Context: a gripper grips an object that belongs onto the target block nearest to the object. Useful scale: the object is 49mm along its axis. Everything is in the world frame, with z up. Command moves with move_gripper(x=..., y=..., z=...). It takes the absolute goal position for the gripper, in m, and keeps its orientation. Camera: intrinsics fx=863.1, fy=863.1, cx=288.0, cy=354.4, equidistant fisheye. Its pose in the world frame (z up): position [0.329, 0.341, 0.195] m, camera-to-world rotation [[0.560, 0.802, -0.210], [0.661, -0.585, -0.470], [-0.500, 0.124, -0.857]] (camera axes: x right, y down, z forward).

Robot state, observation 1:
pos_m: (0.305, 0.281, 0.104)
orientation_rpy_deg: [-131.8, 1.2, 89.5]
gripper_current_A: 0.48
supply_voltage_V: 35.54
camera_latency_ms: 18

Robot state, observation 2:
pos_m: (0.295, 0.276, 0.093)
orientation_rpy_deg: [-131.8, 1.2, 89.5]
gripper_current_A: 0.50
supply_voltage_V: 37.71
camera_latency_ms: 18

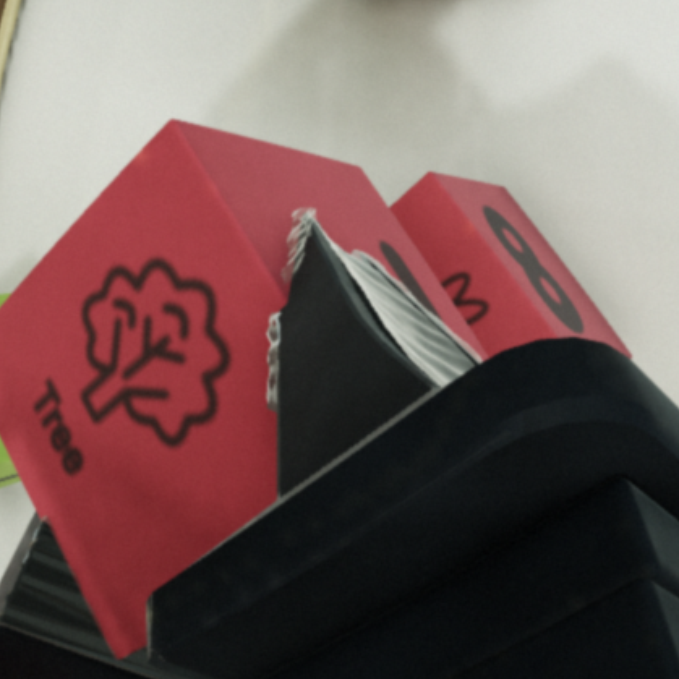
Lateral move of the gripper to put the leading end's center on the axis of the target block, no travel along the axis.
move_gripper(x=0.299, y=0.281, z=0.093)
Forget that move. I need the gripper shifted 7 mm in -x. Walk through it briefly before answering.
Now at (0.295, 0.276, 0.093)
Move by (-0.007, 0.000, 0.000)
x: 0.295 - 0.007 = 0.288
y: 0.276 + 0.000 = 0.276
z: 0.093 + 0.000 = 0.093
Answer: move_gripper(x=0.288, y=0.276, z=0.093)
